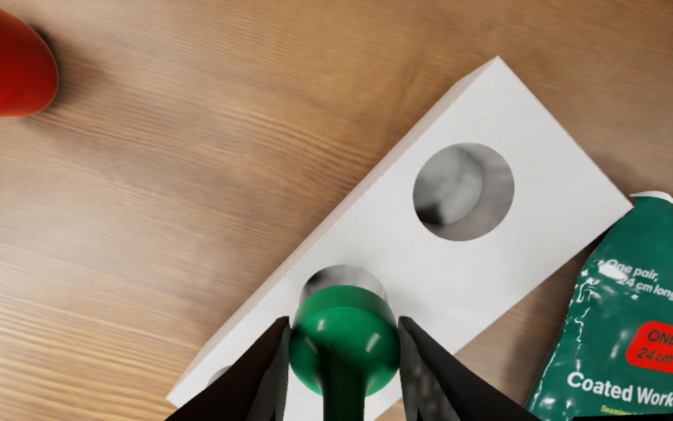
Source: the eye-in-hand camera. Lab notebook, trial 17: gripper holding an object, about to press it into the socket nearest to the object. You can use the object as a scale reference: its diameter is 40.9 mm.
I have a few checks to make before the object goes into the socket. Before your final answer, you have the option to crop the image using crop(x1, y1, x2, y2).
crop(210, 171, 460, 421)
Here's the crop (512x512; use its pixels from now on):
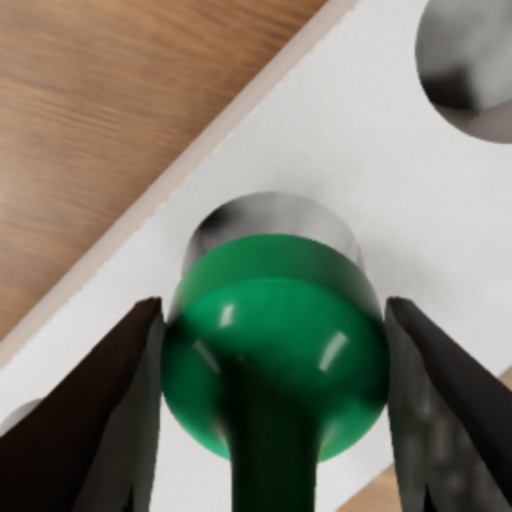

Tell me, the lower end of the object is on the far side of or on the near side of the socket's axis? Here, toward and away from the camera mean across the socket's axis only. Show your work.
Leading end at (275,325), socket at (273,277)
Gap along the axis ≈ 19.8 mm
Pushed straight in, it lands at (275,270)
Its miss has a component of 7.0 px to the near side
Scale that way ≈ 4.02 px/mm
Offset = 7.0 / 4.02 = 1.7 mm
Answer: Near side

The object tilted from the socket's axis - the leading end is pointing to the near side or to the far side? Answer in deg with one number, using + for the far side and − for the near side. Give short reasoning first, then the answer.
Leading end at (275,325)
30 mm back along its center line: (274,475)
If it were straight, that would be at (272,457)
The difference has a component of 18.7 px to the far side
At about 5.94 px/mm, that's 18.7 / 5.94 = 3.1 mm
Its back end leans asin(3.1 / 30) = 6° that way, so its leading end points to the near side
Answer: -6
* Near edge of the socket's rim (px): (275,191)
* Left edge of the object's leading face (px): (168,322)
